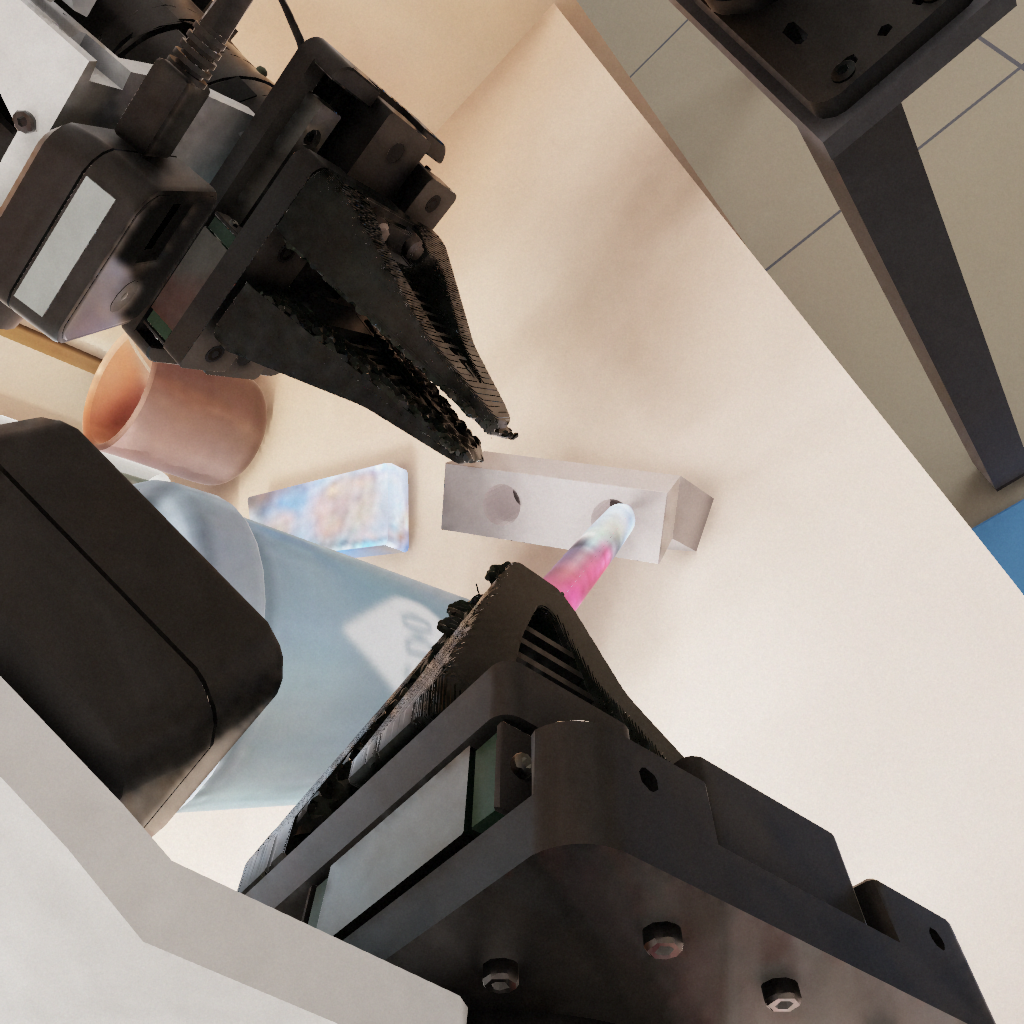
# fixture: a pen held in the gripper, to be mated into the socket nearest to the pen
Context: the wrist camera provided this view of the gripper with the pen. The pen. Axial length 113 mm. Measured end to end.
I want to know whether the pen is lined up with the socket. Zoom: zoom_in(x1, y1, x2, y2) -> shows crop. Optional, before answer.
zoom_in(570, 440, 700, 570)
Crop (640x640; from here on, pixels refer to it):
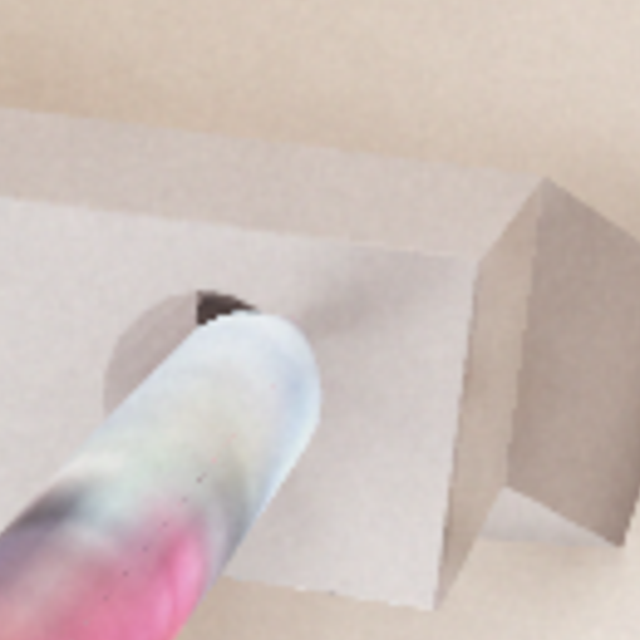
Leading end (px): (284,346)
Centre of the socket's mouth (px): (202,398)
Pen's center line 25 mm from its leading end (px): (194,456)
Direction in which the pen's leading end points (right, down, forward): [0.36, -0.28, 0.89]
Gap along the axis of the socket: 4.0 mm
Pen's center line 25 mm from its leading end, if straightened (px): (219,416)
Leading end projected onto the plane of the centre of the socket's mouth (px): (293,336)

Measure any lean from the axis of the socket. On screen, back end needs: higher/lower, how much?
Higher, 6.2°

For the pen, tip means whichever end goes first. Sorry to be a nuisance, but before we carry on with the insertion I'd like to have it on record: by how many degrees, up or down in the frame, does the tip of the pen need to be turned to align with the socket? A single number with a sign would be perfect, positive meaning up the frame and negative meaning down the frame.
-6.2°

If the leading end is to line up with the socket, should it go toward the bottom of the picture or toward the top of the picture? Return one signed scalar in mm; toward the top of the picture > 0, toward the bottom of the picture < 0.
-4.8

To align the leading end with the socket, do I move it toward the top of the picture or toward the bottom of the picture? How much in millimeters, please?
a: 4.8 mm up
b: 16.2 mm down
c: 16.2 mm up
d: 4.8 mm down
d

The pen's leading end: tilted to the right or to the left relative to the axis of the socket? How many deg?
Right, 3.5 degrees

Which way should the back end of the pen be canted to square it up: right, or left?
It should be canted right.
